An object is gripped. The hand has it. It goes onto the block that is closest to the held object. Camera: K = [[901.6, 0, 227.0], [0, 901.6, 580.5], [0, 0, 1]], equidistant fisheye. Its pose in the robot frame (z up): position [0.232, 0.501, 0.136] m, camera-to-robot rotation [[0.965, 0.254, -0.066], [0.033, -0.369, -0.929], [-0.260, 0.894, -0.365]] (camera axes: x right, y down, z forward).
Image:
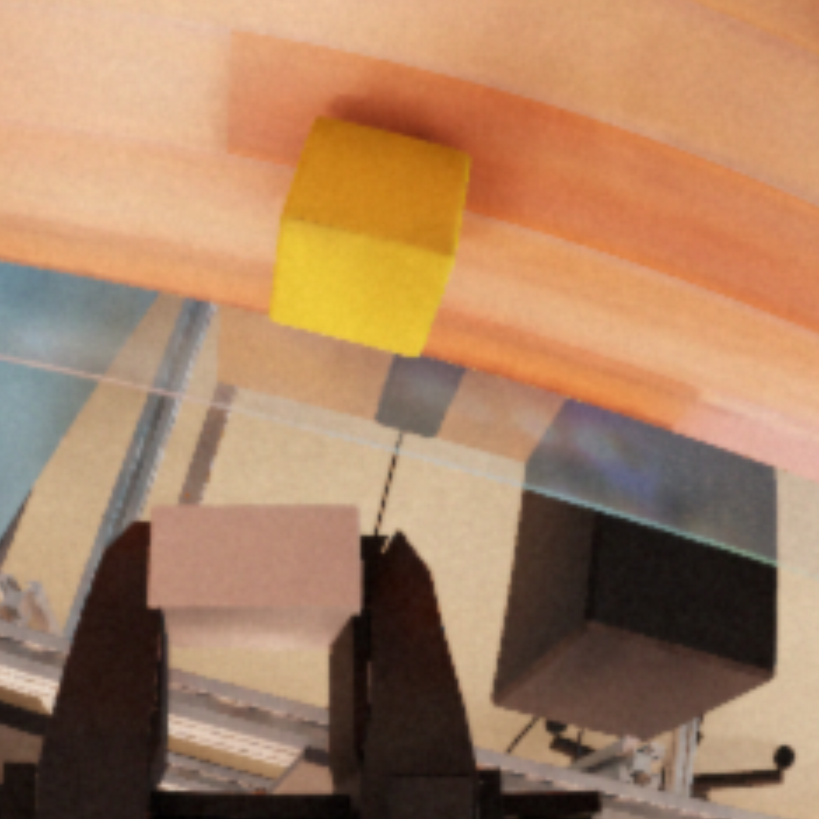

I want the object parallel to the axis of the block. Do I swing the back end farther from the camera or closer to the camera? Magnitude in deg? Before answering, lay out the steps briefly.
If it were straight, the object would be seen about 65° from end-on
It's seen about 72° from end-on
Its back end leans 72 - 65 = 7° farther from the camera, so its leading end points closer to the camera
So: closer, 7°
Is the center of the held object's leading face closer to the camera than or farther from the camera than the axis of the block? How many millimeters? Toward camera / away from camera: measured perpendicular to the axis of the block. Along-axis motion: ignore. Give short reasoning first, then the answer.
Leading end at (259, 537), block at (354, 292)
Gap along the axis ≈ 48.5 mm
Pushed straight on, it lands at (325, 301)
Its miss has a component of 16.1 px farther from the camera
Scale that way ≈ 3.62 px/mm
Offset = 16.1 / 3.62 = 4.4 mm
So: farther, 4.4 mm
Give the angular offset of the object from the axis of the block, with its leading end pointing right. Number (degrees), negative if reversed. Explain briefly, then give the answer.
Leading end at (259, 537)
10 mm back along its center line: (258, 601)
If it were straight, that would be at (242, 596)
The difference has a component of 16.4 px right
At about 6.71 px/mm, that's 16.4 / 6.71 = 2.4 mm
Its back end leans asin(2.4 / 10) = 14° that way, so its leading end points left
So: -14
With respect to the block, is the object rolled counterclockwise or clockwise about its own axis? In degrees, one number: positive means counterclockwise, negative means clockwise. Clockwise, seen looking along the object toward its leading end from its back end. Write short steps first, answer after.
Across its leading end, its midline runs from (165, 537) to (353, 537)
Matched to the block, that would run from (164, 535) to (352, 540)
So it's rolled about 5° counterclockwise
So: 5
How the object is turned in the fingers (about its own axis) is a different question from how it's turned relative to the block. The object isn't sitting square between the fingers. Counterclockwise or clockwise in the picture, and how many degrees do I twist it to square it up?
Clockwise, 6°
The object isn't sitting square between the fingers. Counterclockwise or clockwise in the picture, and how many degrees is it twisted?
Counterclockwise, 6°
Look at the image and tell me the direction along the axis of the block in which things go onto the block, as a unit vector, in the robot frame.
[0.00, 0.00, -1.00]
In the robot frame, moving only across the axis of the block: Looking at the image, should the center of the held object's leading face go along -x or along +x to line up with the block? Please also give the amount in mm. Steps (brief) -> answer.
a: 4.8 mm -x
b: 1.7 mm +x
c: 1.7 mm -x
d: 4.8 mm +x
Move right ≈ 4.7 mm, along [1.00, -0.03, 0.00]
Move farther from the camera ≈ -4.4 mm, along [-0.03, -1.00, 0.00]
x: 4.7 × 1.0 + -4.4 × -0.03 = 4.8 mm
So: d
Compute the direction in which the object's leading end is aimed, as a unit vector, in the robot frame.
[-0.24, 0.11, -0.96]
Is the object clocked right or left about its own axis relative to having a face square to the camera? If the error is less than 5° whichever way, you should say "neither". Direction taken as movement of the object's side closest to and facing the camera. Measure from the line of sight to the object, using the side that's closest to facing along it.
neither
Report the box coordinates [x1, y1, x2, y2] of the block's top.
[266, 214, 456, 362]
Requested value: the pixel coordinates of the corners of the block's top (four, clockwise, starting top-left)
(278, 214), (456, 258), (419, 362), (266, 323)
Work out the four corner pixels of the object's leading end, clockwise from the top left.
(151, 505), (359, 504), (347, 565), (177, 564)
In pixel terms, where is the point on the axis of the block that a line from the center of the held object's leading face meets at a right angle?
(292, 533)
